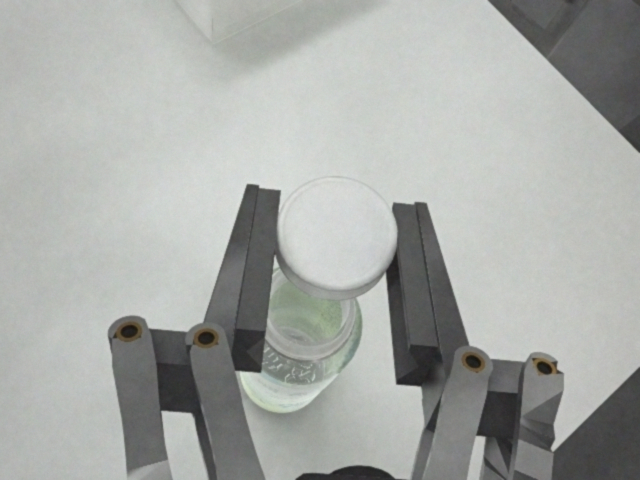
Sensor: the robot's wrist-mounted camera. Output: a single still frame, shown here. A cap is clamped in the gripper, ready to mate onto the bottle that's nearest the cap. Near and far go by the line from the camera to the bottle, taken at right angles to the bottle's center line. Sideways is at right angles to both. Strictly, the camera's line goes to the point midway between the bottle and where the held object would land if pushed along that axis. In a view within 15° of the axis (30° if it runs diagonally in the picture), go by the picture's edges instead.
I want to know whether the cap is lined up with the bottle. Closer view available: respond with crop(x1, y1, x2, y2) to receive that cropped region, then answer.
crop(230, 170, 450, 390)
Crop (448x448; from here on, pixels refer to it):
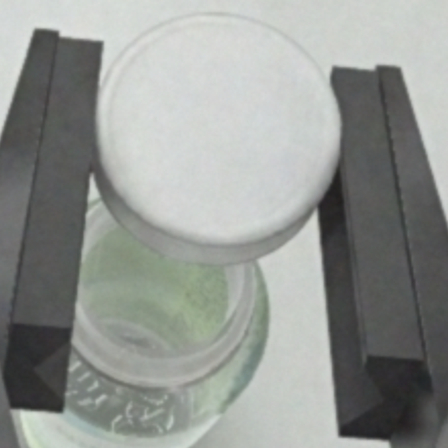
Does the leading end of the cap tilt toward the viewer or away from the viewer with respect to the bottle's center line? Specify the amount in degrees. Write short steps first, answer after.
If it were straight, the cap would be seen about 23° from end-on
It's seen about 20° from end-on
Its tail end leans 23 - 20 = 3° toward the viewer, so its leading end points away from the viewer
Answer: Away, 3°
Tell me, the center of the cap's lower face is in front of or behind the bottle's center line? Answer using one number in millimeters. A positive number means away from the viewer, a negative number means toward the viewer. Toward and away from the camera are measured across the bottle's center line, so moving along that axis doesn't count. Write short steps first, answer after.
Leading end at (210, 149), bottle at (162, 267)
Gap along the axis ≈ 32.4 mm
Pushed straight on, it lands at (186, 208)
Its miss has a component of 63.2 px away from the viewer
Scale that way ≈ 4.96 px/mm
Offset = 63.2 / 4.96 = 12.7 mm
Answer: 12.7
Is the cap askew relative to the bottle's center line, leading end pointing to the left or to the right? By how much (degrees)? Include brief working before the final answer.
Leading end at (210, 149)
10 mm back along its center line: (217, 129)
If it were straight, that would be at (219, 127)
The difference has a component of 0.9 px to the left
At about 6.25 px/mm, that's 0.9 / 6.25 = 0.1 mm
Its tail end leans asin(0.1 / 10) = 1° that way, so its leading end points to the right
Answer: Right, 1°
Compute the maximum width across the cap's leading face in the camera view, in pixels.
241 px
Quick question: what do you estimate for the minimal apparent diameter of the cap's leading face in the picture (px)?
225 px
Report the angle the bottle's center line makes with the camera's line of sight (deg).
16°
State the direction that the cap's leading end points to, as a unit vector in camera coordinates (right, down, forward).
[-0.09, 0.33, 0.94]
